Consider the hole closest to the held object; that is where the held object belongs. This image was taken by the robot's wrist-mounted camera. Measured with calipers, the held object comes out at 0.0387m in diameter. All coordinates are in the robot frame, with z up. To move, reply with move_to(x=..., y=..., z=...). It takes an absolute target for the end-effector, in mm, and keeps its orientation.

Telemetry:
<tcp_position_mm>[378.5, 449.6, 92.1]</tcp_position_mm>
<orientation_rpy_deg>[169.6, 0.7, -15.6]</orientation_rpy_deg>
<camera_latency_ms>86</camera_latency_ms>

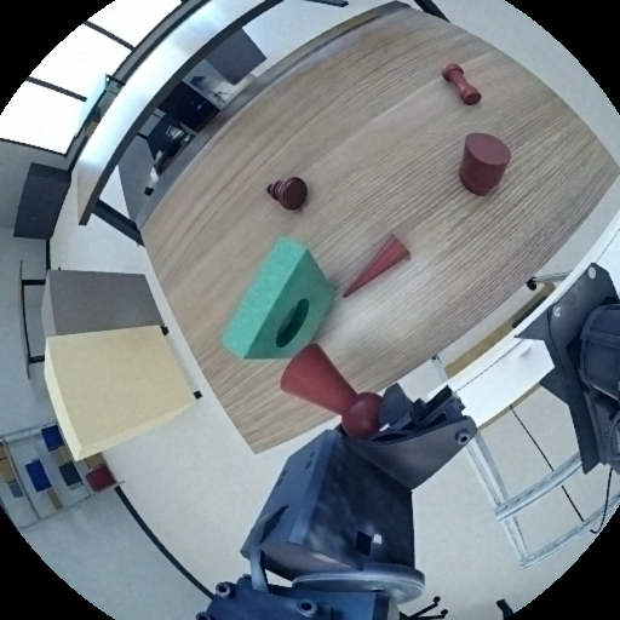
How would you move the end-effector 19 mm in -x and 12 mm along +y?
move_to(x=359.5, y=461.6, z=92.1)
